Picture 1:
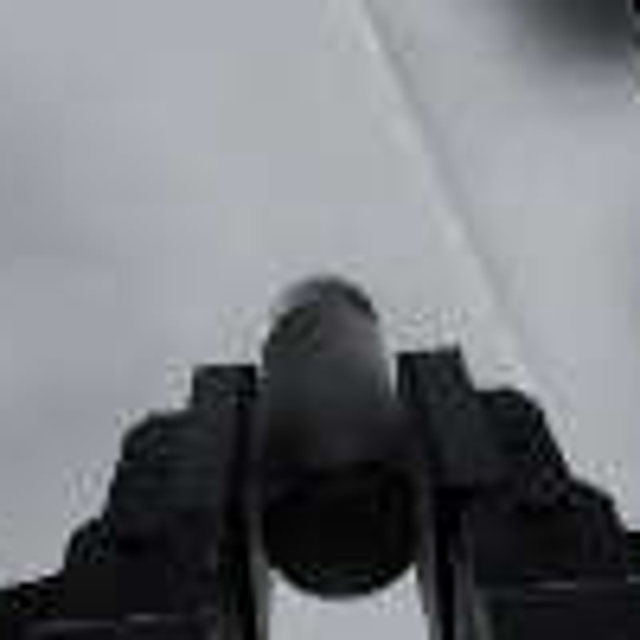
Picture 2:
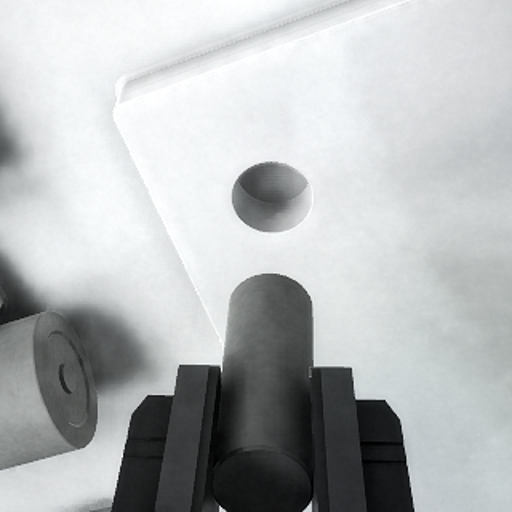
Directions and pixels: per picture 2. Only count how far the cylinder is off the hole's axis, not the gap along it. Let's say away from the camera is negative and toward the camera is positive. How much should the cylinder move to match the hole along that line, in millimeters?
+7 mm
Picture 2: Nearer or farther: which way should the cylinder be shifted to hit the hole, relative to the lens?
Nearer
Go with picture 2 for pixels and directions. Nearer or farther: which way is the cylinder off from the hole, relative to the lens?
Farther
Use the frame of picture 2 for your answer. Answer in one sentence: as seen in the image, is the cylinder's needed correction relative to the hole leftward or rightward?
Its needed correction is leftward.
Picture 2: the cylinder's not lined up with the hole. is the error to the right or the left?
to the right
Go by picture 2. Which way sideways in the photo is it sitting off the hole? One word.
right
